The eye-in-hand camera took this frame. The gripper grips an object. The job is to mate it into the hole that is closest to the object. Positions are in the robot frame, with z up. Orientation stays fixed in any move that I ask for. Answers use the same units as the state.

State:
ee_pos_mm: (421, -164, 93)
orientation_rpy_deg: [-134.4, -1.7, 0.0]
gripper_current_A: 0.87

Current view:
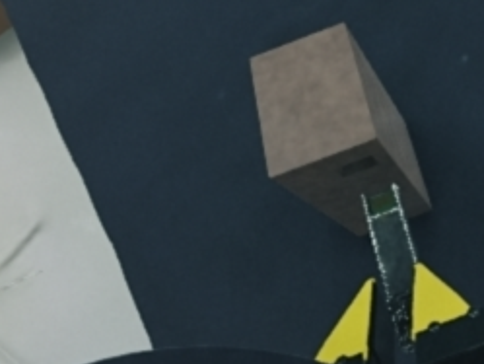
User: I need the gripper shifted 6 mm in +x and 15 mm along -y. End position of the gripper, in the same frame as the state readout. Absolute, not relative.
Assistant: (427, -179, 93)
